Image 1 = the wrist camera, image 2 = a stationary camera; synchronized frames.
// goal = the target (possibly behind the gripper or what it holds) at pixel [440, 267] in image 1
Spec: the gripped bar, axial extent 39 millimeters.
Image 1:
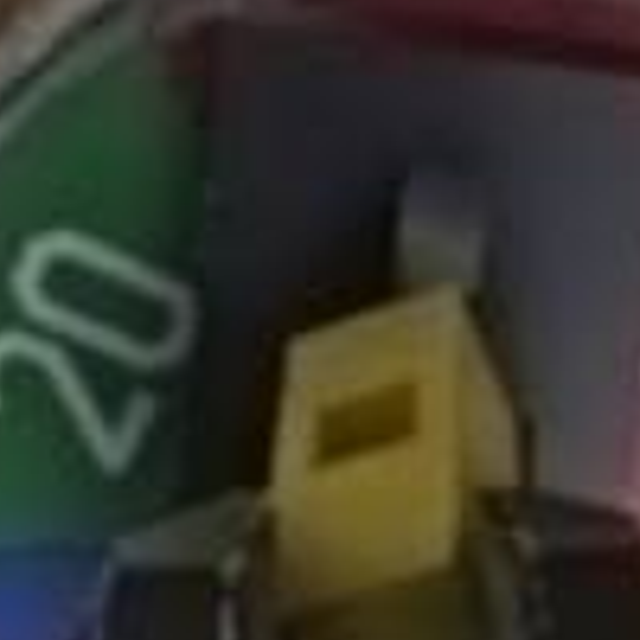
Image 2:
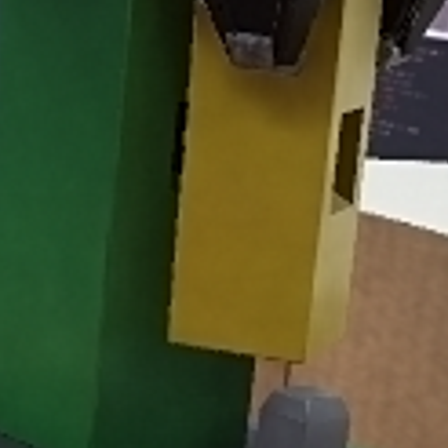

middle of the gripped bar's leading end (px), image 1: (403, 384)
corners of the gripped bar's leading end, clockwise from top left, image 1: (289, 340), (453, 281), (515, 426), (355, 481)
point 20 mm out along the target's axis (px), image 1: (432, 386)
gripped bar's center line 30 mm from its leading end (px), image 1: (399, 587)
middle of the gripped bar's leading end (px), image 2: (257, 340)
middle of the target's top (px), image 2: (308, 391)
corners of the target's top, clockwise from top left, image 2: (265, 387), (308, 383), (350, 396), (307, 401)
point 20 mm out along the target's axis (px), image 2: (335, 178)
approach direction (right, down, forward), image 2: [-0.09, 0.93, 0.35]
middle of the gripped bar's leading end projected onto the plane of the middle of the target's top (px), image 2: (253, 369)
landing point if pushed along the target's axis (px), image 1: (404, 367)
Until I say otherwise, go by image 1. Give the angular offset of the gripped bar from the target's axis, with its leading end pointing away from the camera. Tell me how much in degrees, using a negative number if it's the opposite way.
1
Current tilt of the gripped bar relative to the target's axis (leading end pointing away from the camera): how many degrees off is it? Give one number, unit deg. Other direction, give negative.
1
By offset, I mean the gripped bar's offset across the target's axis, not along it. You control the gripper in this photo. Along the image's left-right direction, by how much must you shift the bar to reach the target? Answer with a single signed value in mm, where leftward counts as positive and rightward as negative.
-2 mm
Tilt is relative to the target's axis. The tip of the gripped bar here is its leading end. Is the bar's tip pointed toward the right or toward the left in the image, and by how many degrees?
Toward the left, 2°
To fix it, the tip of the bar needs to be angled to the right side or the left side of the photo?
It needs to be angled to the right side.
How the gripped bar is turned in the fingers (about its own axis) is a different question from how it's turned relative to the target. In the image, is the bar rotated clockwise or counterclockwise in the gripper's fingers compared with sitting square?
counterclockwise
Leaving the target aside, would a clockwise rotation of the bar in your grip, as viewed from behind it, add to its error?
No
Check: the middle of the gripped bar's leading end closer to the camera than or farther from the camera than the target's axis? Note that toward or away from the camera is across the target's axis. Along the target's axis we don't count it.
farther
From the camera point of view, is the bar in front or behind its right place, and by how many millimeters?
Behind, 9 mm
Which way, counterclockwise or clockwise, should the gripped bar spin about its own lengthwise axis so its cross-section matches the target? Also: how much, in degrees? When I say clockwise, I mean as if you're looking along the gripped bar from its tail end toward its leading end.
clockwise, 30 degrees
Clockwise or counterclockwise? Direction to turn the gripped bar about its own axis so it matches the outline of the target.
clockwise
